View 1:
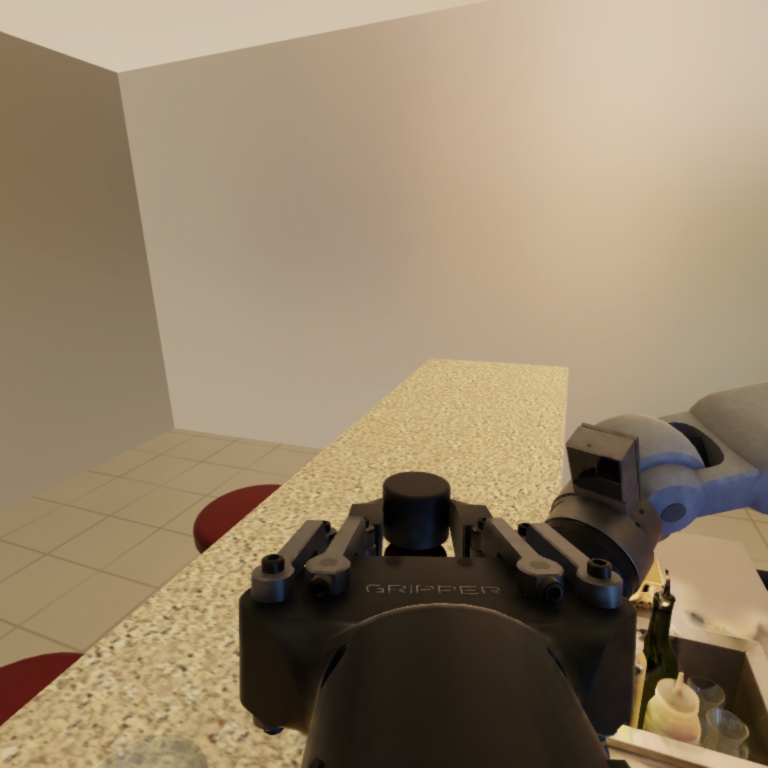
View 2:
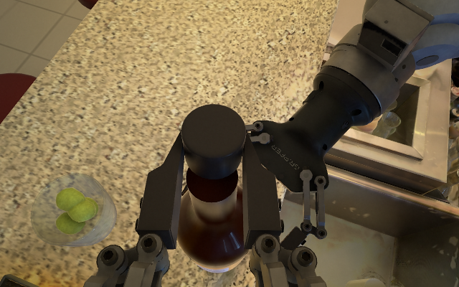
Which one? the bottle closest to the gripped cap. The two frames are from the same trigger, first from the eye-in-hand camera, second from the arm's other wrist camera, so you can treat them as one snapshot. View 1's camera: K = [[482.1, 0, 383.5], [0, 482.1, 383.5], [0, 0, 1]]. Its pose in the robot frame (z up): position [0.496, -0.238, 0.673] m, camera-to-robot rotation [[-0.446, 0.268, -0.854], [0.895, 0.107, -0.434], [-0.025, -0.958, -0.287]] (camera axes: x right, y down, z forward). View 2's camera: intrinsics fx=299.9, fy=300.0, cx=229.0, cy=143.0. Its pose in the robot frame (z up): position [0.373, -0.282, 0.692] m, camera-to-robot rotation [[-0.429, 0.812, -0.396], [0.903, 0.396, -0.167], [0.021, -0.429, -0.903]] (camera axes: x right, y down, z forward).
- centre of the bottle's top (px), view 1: (415, 553)
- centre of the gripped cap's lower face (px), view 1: (415, 531)
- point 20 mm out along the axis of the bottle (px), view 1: (415, 513)
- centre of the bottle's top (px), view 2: (212, 176)
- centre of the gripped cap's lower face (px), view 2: (213, 153)
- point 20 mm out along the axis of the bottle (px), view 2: (210, 162)
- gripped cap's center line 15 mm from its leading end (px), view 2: (213, 138)
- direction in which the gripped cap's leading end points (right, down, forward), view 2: [-0.05, 0.50, 0.86]
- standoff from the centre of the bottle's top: 0.30 cm
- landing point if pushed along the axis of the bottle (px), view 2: (213, 155)
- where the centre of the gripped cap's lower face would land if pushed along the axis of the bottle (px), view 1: (415, 537)

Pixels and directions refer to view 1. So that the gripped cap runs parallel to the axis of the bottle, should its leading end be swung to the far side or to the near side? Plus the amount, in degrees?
far side, 5°

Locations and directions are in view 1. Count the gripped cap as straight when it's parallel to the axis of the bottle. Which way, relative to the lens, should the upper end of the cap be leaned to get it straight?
Toward the lens

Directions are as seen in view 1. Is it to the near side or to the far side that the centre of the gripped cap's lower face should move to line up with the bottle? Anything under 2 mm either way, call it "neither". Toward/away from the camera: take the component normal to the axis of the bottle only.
near side

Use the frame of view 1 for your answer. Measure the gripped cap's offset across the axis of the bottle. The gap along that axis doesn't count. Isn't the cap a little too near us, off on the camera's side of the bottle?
No

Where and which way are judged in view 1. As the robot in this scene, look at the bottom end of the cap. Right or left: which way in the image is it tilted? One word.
left

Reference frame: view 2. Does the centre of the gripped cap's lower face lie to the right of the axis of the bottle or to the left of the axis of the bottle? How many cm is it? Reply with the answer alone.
right, 0.18 cm
